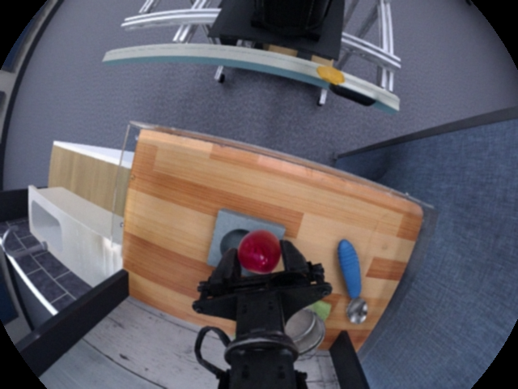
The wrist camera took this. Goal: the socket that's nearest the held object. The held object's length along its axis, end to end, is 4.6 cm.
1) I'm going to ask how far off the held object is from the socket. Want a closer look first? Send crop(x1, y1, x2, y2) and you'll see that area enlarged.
crop(150, 180, 310, 340)
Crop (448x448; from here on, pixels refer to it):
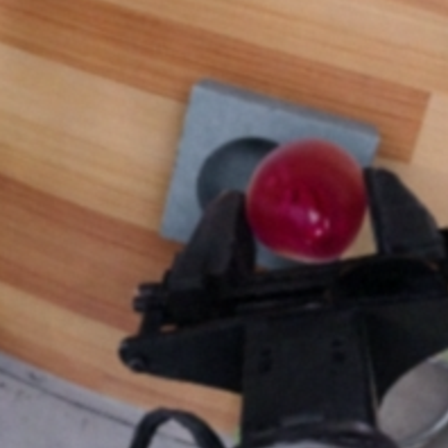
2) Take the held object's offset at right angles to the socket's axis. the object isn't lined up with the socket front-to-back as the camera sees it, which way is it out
forward, toward the camera
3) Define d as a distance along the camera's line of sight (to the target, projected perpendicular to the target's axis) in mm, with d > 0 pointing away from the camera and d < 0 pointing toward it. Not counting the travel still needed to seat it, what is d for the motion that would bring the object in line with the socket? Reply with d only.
6.7
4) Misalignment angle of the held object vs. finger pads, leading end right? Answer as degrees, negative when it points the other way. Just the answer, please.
0.2
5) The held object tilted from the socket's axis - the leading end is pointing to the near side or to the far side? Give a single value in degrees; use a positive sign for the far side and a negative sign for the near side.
5.7
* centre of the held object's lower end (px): (308, 194)
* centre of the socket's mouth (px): (252, 192)
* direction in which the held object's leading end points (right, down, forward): [0.03, 0.01, 1.00]
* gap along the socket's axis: 5.5 mm
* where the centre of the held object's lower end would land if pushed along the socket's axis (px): (308, 189)
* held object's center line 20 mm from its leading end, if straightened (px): (305, 215)
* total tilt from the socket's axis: 5.7°
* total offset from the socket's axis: 21.1 mm
